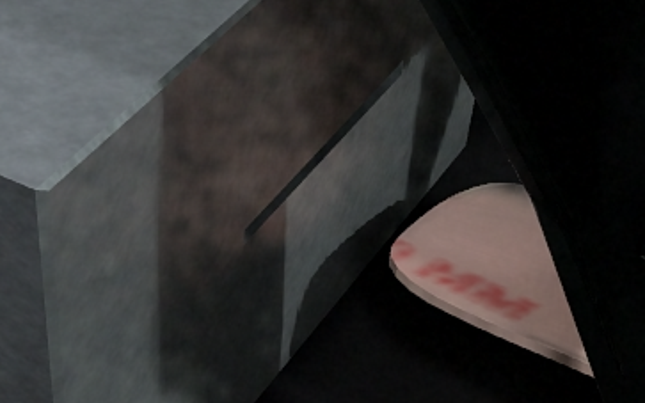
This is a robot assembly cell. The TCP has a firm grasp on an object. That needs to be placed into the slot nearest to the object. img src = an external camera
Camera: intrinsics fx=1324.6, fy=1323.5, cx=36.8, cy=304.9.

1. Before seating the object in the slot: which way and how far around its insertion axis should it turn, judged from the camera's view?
counterclockwise 12°
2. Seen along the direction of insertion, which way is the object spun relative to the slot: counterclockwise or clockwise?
It's spun clockwise.
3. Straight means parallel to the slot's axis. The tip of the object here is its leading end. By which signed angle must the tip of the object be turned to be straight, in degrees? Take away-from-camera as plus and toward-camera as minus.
-4°
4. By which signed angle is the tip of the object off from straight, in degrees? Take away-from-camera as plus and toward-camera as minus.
+4°
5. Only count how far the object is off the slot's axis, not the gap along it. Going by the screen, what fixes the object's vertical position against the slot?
Bring it higher
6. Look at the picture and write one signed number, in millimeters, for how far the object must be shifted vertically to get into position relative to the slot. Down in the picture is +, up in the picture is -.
-4.8 mm
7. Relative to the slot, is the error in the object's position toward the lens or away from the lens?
Away from the lens
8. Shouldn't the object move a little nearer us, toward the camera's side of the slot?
Yes
